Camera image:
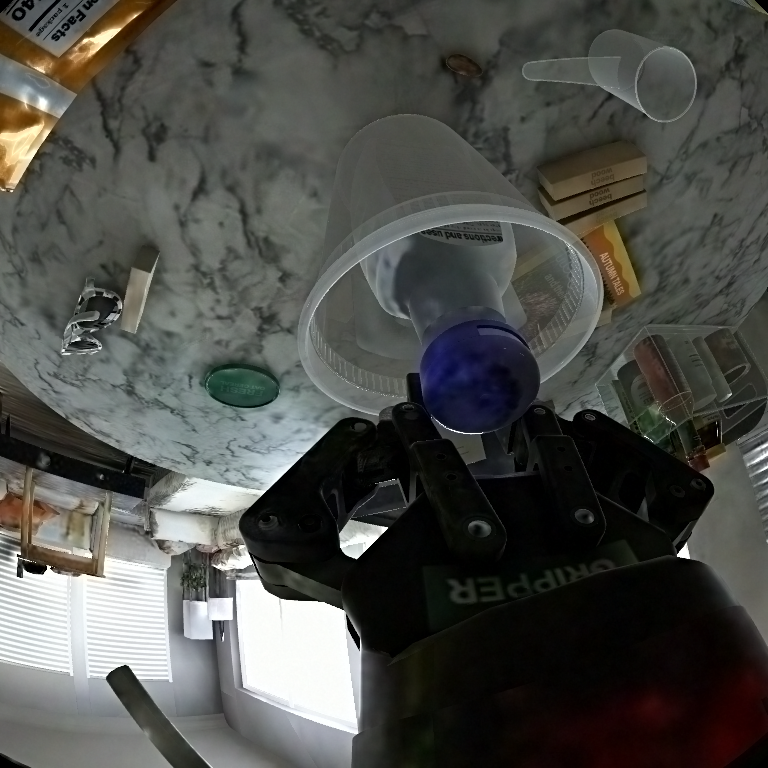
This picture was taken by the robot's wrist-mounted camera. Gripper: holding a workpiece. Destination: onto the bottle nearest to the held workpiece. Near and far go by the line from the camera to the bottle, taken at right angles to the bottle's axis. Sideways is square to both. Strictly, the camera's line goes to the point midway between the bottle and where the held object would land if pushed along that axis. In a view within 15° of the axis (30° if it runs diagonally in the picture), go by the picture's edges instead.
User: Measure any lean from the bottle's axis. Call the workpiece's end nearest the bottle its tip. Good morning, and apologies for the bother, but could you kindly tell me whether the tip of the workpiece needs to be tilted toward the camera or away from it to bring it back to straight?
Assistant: Toward
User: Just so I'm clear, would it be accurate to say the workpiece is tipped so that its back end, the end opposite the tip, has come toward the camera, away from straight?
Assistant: Yes
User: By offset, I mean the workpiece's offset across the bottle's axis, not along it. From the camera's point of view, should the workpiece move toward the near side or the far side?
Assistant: Toward the near side.
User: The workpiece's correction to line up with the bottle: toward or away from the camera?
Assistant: Toward
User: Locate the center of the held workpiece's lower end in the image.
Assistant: (475, 367)
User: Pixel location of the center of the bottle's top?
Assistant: (464, 336)
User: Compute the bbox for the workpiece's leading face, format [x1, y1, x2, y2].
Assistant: [419, 318, 529, 409]
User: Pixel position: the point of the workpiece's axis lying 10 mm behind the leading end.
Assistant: (481, 386)
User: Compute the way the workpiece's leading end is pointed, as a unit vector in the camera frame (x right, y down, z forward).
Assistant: [-0.01, -0.65, 0.76]
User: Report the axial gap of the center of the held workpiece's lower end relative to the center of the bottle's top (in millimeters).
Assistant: 8.0
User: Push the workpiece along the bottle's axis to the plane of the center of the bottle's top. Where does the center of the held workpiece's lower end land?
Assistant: (470, 349)
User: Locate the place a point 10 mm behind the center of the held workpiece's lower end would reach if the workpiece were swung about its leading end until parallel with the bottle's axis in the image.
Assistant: (482, 392)
